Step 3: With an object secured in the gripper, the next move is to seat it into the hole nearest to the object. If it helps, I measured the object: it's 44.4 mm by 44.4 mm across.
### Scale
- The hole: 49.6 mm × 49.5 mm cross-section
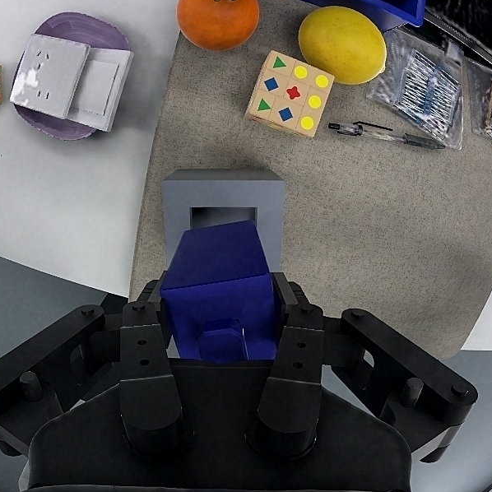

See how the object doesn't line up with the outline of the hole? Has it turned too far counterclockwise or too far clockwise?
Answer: counterclockwise

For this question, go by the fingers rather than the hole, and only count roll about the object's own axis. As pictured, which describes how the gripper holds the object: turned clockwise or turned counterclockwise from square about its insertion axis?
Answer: It's held turned counterclockwise from square.

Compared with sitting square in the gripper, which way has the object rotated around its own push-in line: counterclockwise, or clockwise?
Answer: It has rotated counterclockwise, by 10.7 degrees.

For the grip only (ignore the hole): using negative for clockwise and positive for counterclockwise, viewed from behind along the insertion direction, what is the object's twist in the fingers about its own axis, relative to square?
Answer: 10.7°
